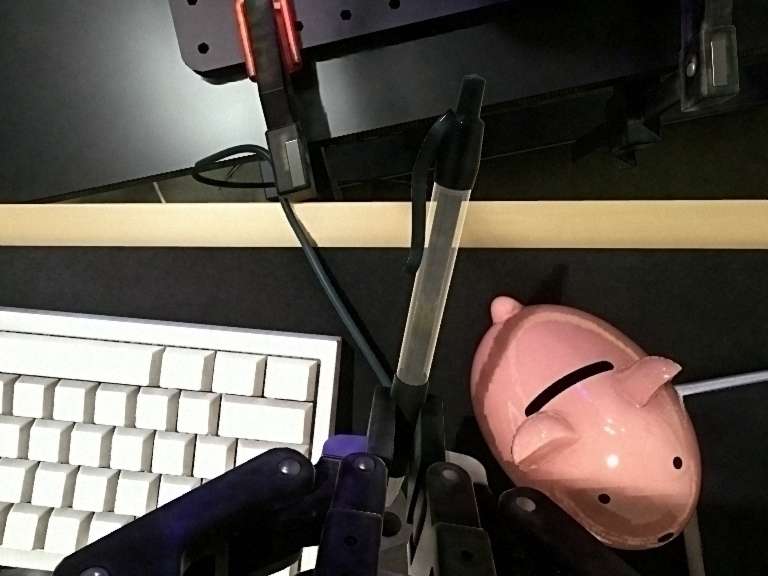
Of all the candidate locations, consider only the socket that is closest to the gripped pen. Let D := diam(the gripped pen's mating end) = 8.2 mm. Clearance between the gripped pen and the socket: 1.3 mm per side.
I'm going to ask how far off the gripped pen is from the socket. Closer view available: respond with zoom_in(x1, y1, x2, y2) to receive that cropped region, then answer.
zoom_in(290, 386, 480, 576)
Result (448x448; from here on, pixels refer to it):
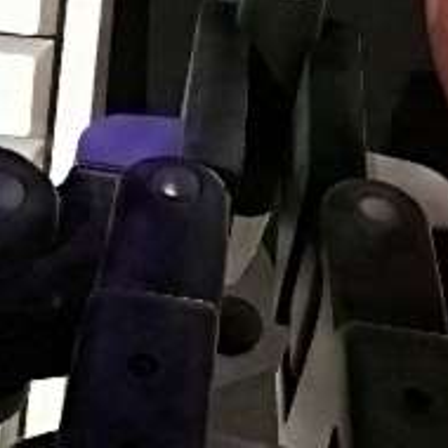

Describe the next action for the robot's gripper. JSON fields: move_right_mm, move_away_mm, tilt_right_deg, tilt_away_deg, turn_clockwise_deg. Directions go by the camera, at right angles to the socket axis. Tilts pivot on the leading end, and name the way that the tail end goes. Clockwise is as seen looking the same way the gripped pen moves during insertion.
{"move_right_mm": 1.2, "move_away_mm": 8.4, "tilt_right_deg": -5, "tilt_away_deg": -8, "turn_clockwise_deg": 0}

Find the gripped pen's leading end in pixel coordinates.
[226, 274]

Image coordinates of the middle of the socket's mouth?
[229, 325]

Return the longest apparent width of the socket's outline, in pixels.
67

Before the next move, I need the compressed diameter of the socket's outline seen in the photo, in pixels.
60

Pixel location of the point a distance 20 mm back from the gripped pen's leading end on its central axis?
[247, 174]

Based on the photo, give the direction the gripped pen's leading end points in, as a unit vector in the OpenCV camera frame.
[-0.15, 0.88, 0.46]

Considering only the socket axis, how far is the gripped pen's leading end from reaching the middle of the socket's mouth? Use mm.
25.5 mm

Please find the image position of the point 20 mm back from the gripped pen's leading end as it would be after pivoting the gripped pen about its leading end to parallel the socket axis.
[234, 188]

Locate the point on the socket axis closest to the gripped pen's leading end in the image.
[238, 228]

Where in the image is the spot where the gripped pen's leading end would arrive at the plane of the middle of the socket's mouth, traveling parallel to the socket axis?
[217, 372]
